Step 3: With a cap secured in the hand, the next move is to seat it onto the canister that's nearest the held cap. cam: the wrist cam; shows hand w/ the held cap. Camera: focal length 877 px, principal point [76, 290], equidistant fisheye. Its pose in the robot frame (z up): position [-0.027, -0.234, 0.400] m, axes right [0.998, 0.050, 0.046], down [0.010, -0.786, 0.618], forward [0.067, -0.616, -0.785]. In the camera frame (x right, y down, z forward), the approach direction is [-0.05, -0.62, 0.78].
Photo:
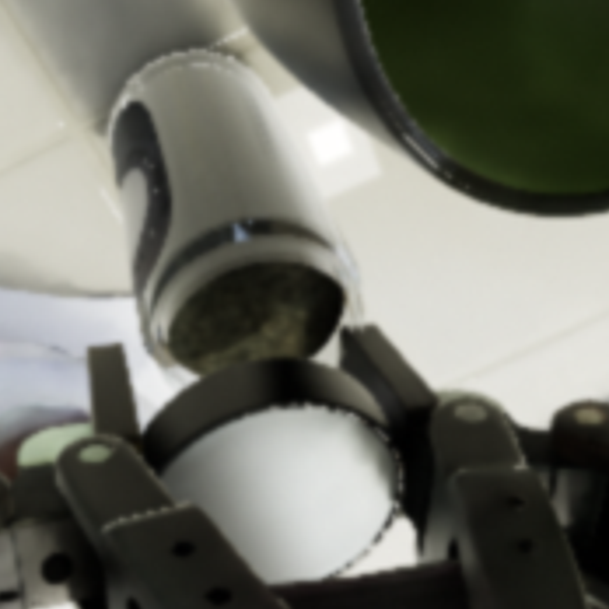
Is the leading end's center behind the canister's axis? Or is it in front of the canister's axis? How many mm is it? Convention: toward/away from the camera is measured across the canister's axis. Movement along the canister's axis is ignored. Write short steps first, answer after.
Leading end at [260, 466], canister at [255, 320]
Gap along the axis ≈ 28.4 mm
Pushed straight on, it lands at [231, 353]
Its miss has a component of 25.4 px away from the viewer
Scale that way ≈ 3.83 px/mm
Offset = 25.4 / 3.83 = 6.6 mm
So: 6.6 mm behind
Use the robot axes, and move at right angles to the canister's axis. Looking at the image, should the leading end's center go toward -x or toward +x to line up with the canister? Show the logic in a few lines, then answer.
Move to the right ≈ 6.3 mm, along [0.93, 0.37, 0.00]
Move away from the viewer ≈ -6.6 mm, along [0.37, -0.93, 0.00]
x: 6.3 × 0.93 + -6.6 × 0.37 = 3.4 mm
So: +x
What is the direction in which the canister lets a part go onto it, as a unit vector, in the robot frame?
[0.00, 0.00, -1.00]
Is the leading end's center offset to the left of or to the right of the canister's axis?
left
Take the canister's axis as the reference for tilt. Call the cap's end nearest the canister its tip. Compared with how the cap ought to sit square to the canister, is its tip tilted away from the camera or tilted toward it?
Away from the camera
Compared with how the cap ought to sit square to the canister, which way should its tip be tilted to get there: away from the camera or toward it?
Toward it
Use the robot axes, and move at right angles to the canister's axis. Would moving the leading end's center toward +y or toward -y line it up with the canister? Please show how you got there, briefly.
Move to the right ≈ 6.3 mm, along [0.93, 0.37, 0.00]
Move away from the viewer ≈ -6.6 mm, along [0.37, -0.93, 0.00]
y: 6.3 × 0.37 + -6.6 × -0.93 = 8.5 mm
So: +y
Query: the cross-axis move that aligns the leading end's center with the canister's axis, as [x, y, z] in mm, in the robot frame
[3.3, 8.5, 0.0]
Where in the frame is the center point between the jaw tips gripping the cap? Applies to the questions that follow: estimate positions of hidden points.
[230, 379]
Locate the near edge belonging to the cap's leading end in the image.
[229, 364]
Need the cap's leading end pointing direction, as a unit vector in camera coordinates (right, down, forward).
[-0.04, -0.48, 0.87]
